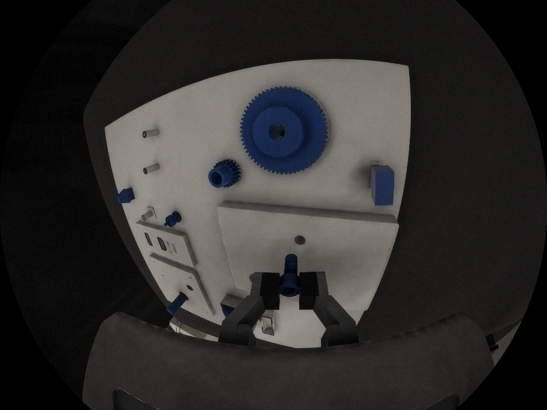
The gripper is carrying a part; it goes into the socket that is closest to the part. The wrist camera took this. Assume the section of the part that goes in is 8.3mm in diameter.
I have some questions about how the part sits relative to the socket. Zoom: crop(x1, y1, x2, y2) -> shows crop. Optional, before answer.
crop(230, 200, 330, 300)
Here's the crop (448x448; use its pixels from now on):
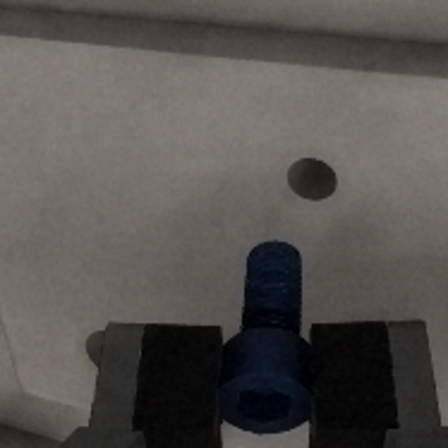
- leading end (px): (274, 258)
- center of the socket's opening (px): (311, 180)
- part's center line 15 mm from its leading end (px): (269, 329)
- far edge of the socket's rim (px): (304, 198)
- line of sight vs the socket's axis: 37°
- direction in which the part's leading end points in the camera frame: [0.12, -0.42, 0.90]
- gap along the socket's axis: 25.8 mm
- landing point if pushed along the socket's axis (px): (310, 165)
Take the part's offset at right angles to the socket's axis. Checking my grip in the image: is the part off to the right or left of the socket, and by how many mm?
Left, 1.2 mm
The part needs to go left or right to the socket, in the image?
Right
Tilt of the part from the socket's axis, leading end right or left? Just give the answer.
left
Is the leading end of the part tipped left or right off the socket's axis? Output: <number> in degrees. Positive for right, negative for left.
-11
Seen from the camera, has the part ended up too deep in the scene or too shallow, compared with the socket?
Too shallow
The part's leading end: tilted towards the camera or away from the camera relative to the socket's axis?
away
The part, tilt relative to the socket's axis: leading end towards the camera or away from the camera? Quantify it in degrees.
3° away
